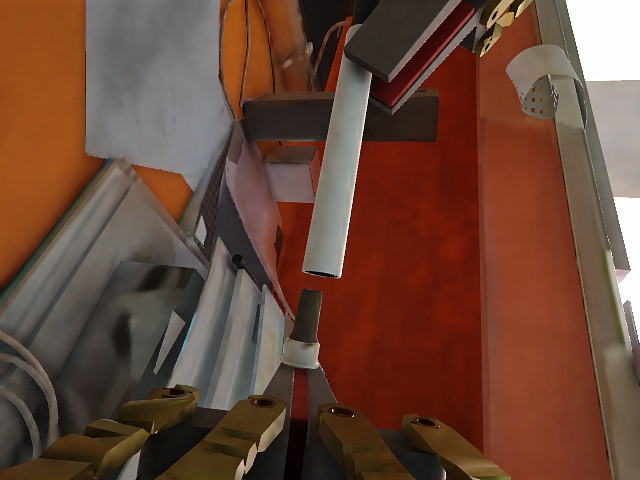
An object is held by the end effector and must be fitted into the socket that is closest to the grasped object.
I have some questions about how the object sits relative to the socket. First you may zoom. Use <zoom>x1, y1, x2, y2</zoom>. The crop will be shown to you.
<zoom>250, 260, 390, 400</zoom>
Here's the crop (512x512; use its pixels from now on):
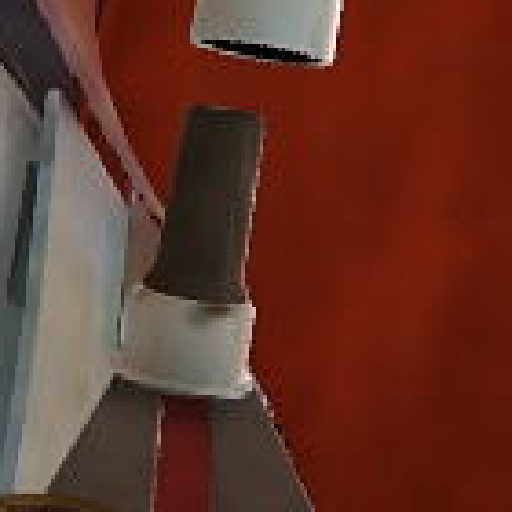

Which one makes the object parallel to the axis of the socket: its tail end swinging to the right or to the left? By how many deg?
Right, 1°

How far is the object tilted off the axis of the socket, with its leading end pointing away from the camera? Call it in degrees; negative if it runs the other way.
-8

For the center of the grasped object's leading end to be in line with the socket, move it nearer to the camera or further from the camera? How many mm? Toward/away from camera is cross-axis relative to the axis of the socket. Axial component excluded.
Can't tell exactly from this view: somewhere between 8 mm nearer and 5 mm further. A closer look or another angle would help.
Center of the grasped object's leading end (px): (227, 109)
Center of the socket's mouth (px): (260, 52)
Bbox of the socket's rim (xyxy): [198, 39, 322, 64]
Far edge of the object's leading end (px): (227, 106)
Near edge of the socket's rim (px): (262, 44)
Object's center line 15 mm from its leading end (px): (201, 254)
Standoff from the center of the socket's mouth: 6 mm
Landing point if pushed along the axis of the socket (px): (237, 48)
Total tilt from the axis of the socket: 8°
